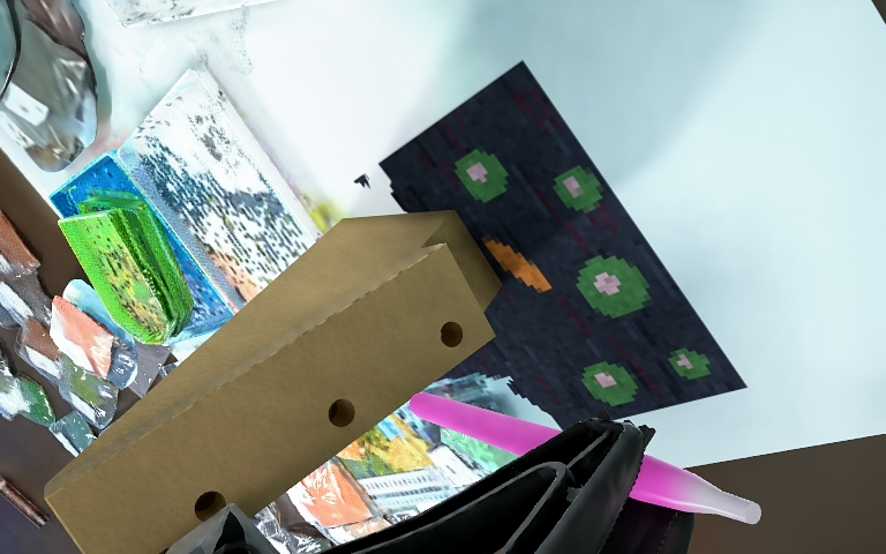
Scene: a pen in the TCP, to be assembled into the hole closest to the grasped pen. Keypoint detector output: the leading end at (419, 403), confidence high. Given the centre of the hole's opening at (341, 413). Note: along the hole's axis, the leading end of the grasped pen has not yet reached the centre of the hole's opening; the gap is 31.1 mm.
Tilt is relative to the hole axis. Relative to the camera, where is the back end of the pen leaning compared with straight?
Toward the camera
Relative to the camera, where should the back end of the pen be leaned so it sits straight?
Away from the camera
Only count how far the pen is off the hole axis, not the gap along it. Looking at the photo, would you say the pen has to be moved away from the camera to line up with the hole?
No
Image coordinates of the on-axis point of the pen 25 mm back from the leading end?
(455, 415)
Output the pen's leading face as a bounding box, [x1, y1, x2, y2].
[408, 392, 429, 415]
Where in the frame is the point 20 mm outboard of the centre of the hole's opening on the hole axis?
(365, 419)
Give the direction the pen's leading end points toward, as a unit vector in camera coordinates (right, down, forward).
[-0.39, 0.04, 0.92]
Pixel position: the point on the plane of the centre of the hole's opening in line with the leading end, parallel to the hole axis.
(376, 396)
